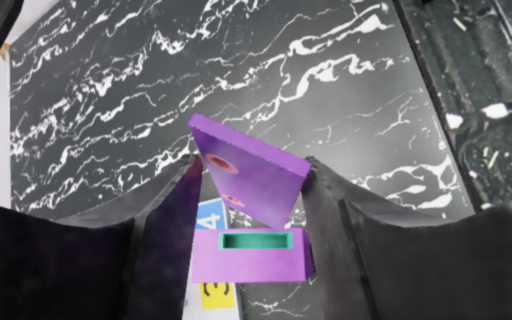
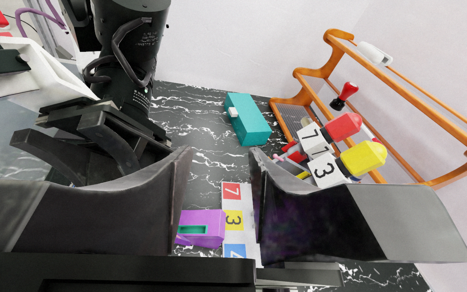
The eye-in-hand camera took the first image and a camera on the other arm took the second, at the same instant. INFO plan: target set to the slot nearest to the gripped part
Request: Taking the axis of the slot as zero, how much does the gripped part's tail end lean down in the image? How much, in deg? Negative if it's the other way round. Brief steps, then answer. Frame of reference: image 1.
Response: Leading end at (254, 214)
50 mm back along its center line: (252, 197)
If it were straight, that would be at (253, 197)
The difference has a component of 0.2 px up in the image
At about 1.64 px/mm, that's 0.2 / 1.64 = 0.1 mm
Its tail end leans asin(0.1 / 50) = 0° that way
Final answer: 0
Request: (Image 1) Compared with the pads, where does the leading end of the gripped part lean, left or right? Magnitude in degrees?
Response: 1° right
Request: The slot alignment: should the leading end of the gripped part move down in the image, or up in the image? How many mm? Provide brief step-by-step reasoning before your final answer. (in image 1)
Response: Leading end at (254, 214), slot at (255, 240)
Gap along the axis ≈ 35.0 mm
Pushed straight in, it lands at (254, 222)
Its miss has a component of 18.2 px up in the image
Scale that way ≈ 1.22 px/mm
Offset = 18.2 / 1.22 = 14.9 mm
Final answer: 14.9 mm down
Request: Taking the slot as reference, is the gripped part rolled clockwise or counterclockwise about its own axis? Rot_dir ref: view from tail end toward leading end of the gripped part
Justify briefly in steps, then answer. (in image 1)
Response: Across its leading end, its midline runs from (225, 200) to (283, 228)
Matched to the slot, that would run from (221, 214) to (286, 213)
So it's rolled about 27° clockwise
Final answer: clockwise
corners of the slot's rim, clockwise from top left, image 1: (223, 233), (288, 232), (288, 247), (222, 248)
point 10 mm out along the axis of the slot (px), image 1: (255, 239)
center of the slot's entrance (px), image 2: (190, 229)
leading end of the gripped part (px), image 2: (178, 236)
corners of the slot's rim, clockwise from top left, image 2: (177, 225), (205, 225), (204, 233), (175, 233)
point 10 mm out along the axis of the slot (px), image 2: (187, 228)
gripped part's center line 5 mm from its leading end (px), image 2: (177, 235)
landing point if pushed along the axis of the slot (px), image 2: (189, 239)
